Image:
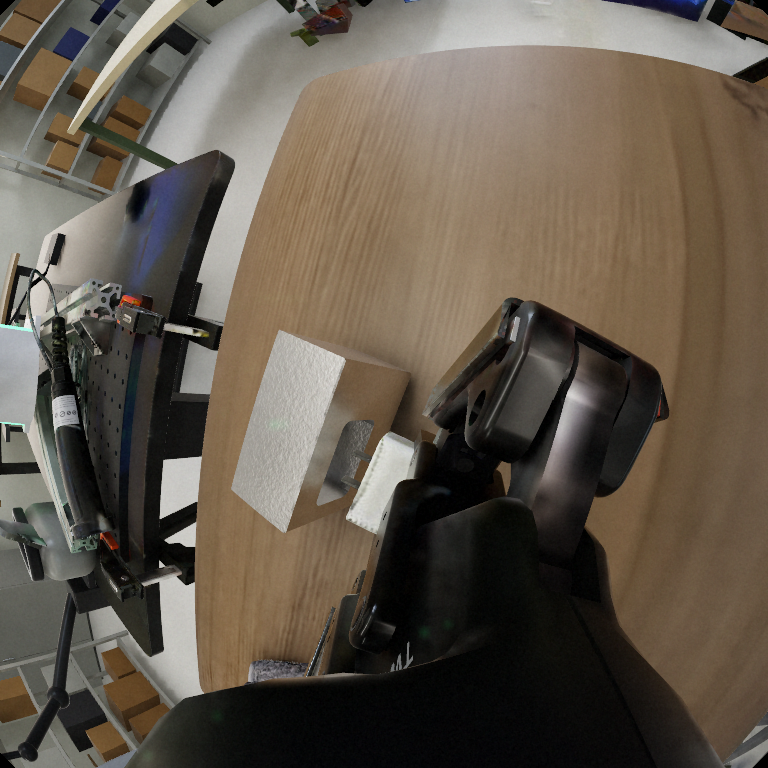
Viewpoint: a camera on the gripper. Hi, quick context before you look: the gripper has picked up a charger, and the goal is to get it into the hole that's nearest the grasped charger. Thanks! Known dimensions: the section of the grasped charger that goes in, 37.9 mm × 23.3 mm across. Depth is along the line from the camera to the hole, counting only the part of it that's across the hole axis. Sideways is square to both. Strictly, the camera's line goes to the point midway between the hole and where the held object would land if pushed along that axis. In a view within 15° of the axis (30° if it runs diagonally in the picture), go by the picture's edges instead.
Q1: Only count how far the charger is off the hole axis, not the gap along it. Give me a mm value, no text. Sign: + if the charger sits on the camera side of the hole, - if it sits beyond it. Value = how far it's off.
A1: 9.9

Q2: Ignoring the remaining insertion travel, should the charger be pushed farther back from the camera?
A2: Yes.

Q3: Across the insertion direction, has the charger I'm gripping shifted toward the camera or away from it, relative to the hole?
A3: It has shifted toward the camera.

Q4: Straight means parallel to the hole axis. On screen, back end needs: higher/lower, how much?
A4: Lower, 4.4°

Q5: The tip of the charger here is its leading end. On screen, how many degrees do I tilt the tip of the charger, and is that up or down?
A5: 4.4°, up

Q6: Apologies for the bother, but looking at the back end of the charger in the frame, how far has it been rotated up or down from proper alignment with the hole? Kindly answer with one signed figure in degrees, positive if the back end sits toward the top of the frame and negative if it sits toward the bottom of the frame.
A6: +4.4°

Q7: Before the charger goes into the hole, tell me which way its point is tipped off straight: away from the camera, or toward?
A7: Toward

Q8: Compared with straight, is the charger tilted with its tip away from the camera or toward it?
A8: It's tilted with its tip toward the camera.
